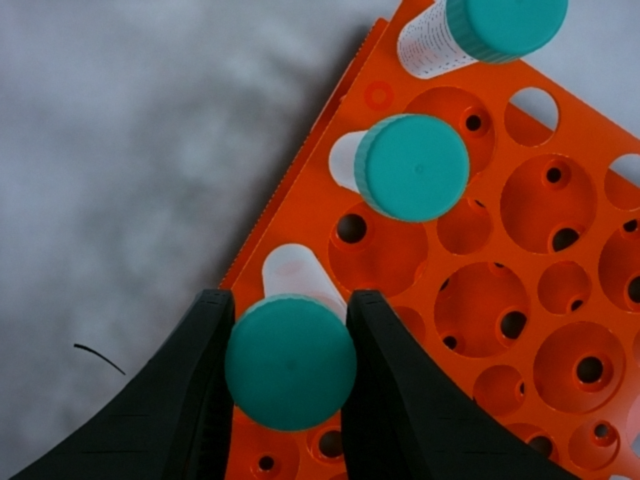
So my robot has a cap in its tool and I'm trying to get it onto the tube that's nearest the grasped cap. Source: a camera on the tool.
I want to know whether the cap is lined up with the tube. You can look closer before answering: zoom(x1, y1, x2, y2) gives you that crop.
zoom(140, 200, 390, 450)
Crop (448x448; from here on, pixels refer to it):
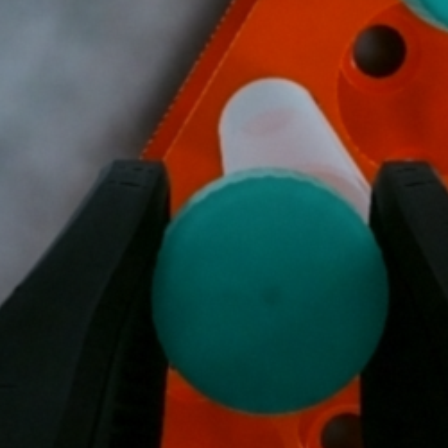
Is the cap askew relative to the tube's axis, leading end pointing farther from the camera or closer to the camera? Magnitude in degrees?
farther, 11 degrees
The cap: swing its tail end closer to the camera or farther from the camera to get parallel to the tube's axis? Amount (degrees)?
farther, 11 degrees
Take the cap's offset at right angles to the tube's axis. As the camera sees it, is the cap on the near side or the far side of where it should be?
the near side
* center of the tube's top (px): [311, 240]
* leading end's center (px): [267, 281]
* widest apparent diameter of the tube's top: 157 px
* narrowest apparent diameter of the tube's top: 149 px
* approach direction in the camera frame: [-0.11, -0.14, 0.98]
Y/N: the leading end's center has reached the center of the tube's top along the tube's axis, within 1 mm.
no
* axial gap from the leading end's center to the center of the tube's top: 16.3 mm
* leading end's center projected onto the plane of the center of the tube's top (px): [257, 233]
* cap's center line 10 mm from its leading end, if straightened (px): [275, 318]
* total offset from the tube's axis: 5.8 mm
